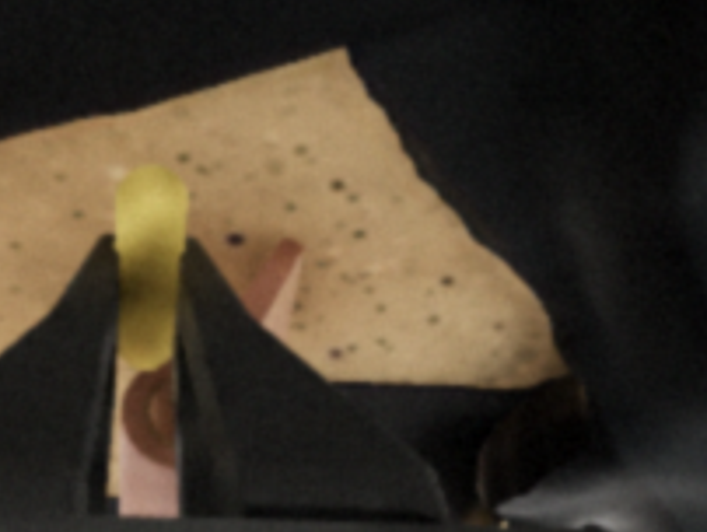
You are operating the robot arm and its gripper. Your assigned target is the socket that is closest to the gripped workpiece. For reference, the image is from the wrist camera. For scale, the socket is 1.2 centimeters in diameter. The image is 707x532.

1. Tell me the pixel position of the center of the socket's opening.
(186, 411)

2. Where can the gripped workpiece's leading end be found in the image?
(144, 356)

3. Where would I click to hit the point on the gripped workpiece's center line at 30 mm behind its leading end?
(150, 225)

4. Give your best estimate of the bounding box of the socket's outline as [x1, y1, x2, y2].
[149, 379, 222, 444]

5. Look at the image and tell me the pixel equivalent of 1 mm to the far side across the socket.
5.2

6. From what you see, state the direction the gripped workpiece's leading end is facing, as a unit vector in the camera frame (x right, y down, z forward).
[-0.03, 0.73, 0.68]

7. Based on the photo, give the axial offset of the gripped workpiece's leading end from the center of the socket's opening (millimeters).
9.0 mm

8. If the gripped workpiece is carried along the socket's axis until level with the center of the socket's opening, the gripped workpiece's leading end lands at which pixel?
(143, 385)

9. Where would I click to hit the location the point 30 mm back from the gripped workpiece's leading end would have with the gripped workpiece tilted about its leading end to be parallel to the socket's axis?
(148, 241)

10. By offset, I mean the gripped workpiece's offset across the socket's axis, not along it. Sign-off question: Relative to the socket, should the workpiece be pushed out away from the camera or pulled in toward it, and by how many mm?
In toward the camera, 4.5 mm

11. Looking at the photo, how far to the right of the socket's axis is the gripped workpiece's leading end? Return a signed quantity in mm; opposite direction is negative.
-7.4

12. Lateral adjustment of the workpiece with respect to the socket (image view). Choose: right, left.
Right

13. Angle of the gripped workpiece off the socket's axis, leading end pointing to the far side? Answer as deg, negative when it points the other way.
-6

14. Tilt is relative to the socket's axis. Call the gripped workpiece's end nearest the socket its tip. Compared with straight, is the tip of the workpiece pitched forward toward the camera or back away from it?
The tip is pitched forward toward the camera.
